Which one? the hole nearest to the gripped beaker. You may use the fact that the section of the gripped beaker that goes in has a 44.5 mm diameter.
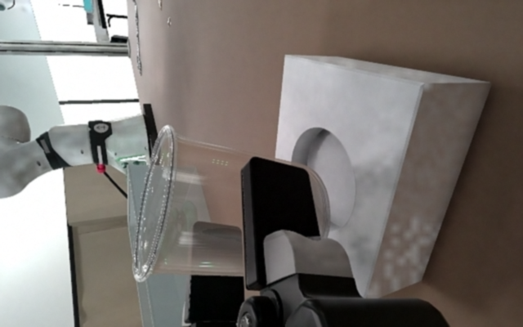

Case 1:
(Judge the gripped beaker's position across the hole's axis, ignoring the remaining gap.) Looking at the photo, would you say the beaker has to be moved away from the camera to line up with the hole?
Yes
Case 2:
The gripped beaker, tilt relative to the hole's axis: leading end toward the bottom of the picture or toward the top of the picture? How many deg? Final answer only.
16.9 degrees down
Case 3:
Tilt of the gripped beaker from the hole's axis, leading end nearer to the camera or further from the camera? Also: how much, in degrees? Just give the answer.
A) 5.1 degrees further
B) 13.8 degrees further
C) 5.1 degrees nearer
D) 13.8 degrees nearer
A
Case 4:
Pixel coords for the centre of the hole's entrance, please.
x=318, y=179
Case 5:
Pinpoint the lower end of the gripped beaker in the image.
x=298, y=220
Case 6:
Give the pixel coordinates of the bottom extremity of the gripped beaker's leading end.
x=297, y=274
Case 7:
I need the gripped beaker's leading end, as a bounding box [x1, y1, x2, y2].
[272, 169, 333, 274]
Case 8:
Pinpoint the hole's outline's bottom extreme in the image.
x=329, y=232
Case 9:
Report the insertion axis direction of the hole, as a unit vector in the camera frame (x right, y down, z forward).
[0.90, -0.12, 0.43]
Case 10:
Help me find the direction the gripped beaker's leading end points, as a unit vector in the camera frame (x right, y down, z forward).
[0.88, 0.19, 0.44]
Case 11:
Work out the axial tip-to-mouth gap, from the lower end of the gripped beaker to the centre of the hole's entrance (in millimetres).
21.2
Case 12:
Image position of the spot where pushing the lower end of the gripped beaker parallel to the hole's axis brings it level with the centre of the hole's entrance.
x=340, y=210
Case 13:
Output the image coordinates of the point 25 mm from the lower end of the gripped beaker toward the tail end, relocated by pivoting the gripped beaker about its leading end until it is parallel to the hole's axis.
x=242, y=233
